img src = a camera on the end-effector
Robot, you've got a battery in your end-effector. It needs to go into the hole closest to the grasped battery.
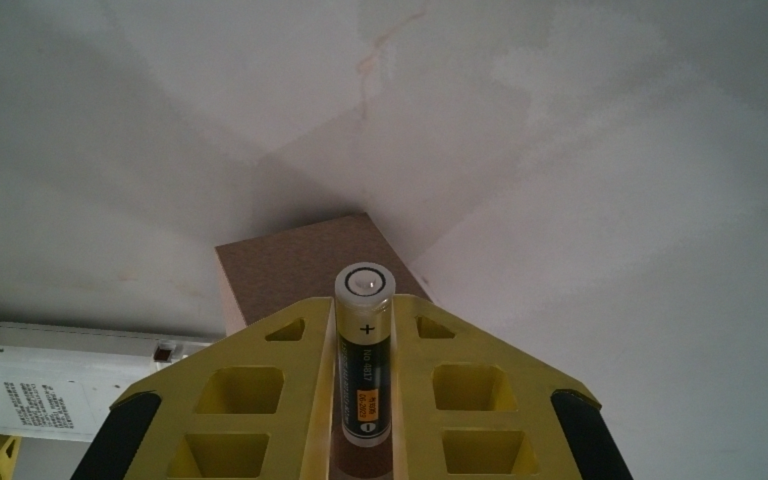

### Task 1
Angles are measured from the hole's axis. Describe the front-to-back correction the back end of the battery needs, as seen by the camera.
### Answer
Leaning away from the camera

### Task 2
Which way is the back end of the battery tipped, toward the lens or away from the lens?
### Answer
Toward the lens

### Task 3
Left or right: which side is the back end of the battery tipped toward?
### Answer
Left

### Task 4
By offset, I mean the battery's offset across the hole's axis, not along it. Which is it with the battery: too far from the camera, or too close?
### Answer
Too far from the camera, 2.0 mm.

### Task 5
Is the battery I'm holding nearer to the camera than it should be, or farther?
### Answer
It's farther than it should be.

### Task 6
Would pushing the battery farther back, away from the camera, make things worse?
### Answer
Yes
